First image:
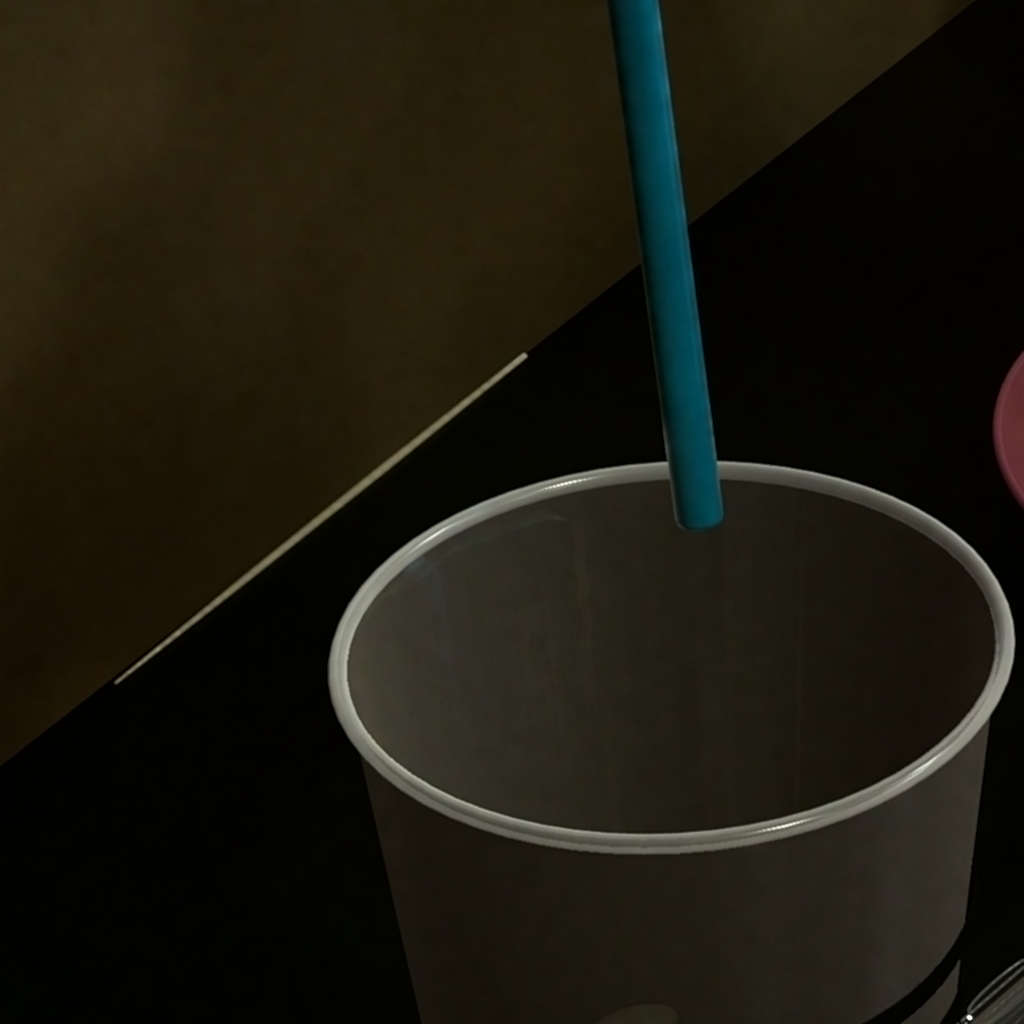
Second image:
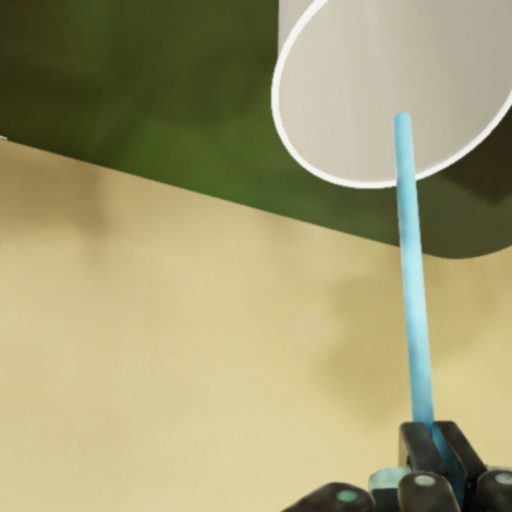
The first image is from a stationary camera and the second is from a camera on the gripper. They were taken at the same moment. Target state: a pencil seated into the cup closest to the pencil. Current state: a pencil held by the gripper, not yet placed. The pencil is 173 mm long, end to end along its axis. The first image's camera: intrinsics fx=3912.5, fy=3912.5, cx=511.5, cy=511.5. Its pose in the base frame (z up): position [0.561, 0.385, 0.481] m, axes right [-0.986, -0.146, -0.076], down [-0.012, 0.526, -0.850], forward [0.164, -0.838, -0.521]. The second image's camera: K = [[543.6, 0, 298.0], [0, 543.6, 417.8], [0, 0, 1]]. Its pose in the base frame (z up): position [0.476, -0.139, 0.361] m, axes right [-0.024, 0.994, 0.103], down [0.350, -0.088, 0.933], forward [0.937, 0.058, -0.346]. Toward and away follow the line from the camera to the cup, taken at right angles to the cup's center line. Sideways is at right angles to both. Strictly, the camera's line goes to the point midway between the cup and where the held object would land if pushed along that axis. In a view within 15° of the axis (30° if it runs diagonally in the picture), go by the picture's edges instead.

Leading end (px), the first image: (700, 523)
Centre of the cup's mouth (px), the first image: (669, 636)
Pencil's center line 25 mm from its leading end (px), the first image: (679, 361)
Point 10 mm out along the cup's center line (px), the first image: (665, 577)
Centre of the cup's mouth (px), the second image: (397, 95)
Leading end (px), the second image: (401, 118)
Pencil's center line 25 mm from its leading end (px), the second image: (405, 174)
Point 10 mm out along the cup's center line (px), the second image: (402, 114)
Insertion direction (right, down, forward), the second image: [-0.10, -0.93, 0.35]
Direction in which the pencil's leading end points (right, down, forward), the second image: [-0.01, -0.96, 0.28]
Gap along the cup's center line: 1.75 cm
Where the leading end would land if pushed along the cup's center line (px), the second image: (393, 84)
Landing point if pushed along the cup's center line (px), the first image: (706, 626)
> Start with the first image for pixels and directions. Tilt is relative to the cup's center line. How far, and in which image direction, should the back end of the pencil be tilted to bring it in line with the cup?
4° to the right
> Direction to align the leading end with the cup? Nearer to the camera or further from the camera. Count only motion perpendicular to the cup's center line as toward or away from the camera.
Nearer
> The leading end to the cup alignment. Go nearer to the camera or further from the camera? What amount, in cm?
Nearer, 0.20 cm
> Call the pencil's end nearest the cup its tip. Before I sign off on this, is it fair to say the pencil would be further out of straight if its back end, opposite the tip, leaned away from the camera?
Yes
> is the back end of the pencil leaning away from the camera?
yes
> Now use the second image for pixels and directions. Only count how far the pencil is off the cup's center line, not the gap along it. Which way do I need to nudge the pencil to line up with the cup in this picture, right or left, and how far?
Right, 0.7 mm
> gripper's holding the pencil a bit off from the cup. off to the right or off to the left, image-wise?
to the left
